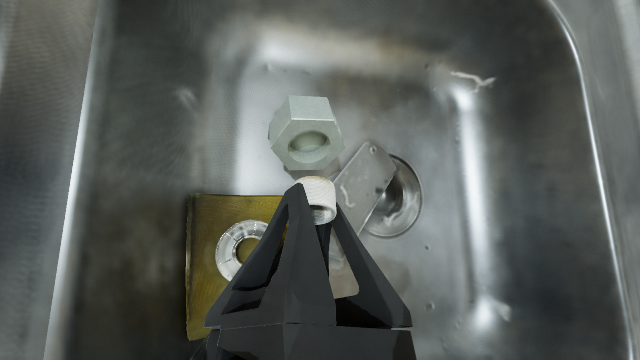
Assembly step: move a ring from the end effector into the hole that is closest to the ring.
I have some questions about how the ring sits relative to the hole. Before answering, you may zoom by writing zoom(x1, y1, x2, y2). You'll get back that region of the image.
zoom(250, 80, 390, 220)
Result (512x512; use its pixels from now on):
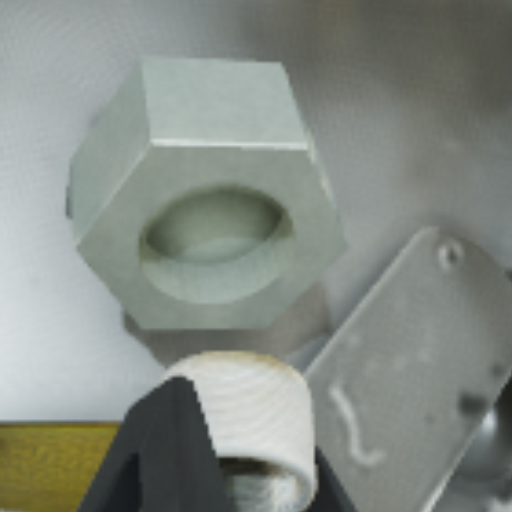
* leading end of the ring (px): (232, 398)
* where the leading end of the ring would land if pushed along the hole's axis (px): (211, 279)
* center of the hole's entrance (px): (217, 248)
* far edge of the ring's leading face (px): (240, 440)
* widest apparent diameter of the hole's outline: 159 px
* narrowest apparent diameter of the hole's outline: 118 px
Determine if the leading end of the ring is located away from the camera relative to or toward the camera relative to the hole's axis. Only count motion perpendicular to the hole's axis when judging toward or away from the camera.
away
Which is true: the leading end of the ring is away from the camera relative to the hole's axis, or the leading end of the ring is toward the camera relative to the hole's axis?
away
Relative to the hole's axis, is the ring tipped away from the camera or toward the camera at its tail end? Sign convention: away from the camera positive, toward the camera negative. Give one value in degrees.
0.4
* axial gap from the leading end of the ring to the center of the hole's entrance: 31.5 mm
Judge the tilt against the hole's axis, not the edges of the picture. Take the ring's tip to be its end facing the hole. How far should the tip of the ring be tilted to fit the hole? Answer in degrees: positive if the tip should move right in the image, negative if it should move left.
-8.9°
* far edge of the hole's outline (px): (226, 302)
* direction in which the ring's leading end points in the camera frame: [0.00, -0.79, 0.61]
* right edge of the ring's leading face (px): (311, 394)
